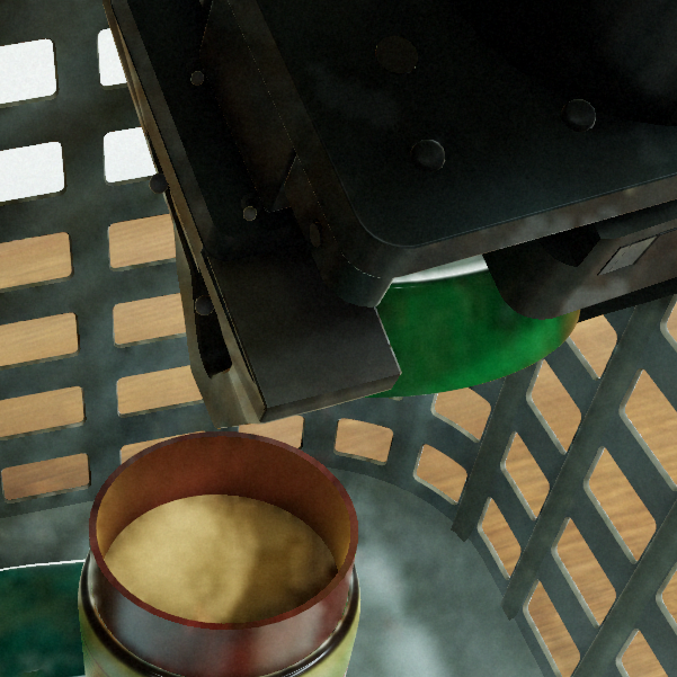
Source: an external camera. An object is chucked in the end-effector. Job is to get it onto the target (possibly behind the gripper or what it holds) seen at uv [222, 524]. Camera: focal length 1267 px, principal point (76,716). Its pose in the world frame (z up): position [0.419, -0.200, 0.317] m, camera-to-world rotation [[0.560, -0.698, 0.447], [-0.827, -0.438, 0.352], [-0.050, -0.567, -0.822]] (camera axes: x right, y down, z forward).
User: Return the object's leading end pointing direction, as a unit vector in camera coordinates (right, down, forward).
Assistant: [0.14, 0.74, 0.66]

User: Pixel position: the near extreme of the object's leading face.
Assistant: (384,398)

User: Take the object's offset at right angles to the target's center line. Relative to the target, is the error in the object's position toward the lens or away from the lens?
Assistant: Away from the lens

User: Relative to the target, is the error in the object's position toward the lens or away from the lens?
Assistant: Away from the lens

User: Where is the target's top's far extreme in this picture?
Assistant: (238,431)

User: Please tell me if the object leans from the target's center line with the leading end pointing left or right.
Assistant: Right

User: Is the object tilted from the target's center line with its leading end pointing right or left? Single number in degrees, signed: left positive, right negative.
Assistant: -8

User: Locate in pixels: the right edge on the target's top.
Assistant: (359,538)

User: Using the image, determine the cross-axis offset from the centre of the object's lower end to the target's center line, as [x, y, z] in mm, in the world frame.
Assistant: [-22.8, 21.4, 0.0]

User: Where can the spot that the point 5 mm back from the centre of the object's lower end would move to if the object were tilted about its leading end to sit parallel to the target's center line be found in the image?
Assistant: (397,290)

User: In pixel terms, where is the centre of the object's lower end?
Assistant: (393,312)

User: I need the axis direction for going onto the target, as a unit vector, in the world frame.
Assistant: [0.00, 0.00, -1.00]

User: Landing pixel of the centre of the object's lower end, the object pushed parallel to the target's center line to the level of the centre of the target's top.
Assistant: (358,496)

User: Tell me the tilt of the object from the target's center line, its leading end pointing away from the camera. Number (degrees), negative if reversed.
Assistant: -13

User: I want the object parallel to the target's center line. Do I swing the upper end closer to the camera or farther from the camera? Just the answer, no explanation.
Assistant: Closer

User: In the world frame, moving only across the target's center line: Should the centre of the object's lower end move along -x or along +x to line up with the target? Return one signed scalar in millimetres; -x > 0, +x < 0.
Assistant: 22.8

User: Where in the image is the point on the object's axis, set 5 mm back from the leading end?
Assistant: (393,287)

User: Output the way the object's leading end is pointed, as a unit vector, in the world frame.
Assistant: [-0.14, -0.21, -0.97]

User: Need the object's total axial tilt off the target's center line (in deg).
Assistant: 15 degrees

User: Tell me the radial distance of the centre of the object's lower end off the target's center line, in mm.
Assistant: 31.3 mm
